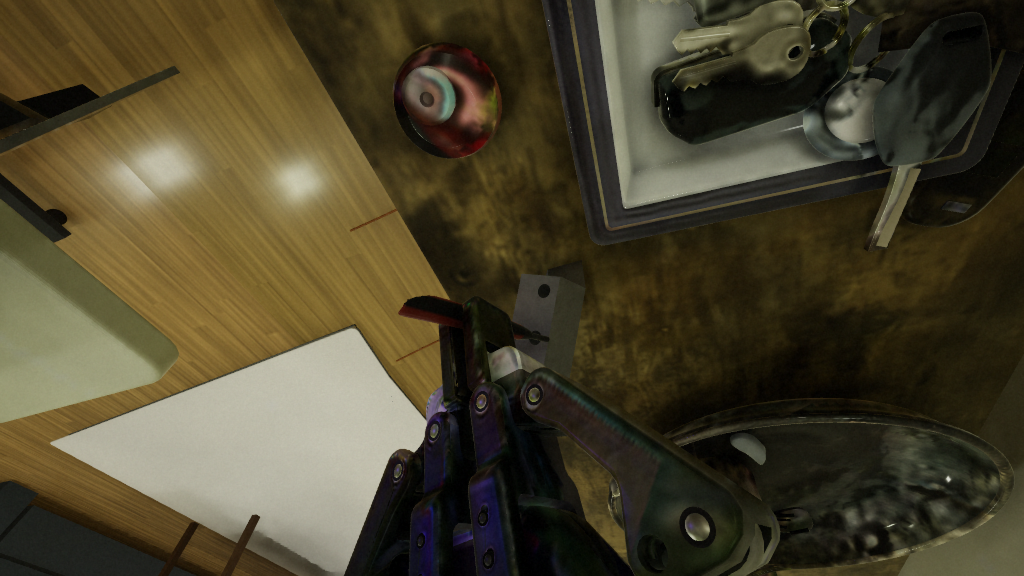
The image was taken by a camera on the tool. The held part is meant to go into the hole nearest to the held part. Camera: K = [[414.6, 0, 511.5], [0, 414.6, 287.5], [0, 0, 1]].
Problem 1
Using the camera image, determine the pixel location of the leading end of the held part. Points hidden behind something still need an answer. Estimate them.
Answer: (547, 339)
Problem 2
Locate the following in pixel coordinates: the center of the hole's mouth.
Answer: (535, 337)
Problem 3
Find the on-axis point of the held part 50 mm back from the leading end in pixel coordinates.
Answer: (481, 323)
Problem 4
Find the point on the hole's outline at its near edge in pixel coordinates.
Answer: (541, 339)
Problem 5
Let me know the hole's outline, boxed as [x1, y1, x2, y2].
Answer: [529, 330, 541, 345]
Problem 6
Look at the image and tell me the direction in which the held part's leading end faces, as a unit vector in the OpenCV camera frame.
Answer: [0.58, 0.22, 0.78]
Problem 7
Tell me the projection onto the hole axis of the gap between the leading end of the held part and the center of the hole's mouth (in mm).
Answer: 0 mm
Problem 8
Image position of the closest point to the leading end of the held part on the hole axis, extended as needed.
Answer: (535, 337)
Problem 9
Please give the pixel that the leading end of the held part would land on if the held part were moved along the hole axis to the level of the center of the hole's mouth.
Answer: (547, 339)
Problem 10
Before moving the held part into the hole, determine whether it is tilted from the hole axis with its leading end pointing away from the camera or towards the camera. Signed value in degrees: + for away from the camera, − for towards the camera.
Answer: 0
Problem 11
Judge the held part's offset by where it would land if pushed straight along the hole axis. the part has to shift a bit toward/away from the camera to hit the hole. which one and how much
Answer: away, 7 mm
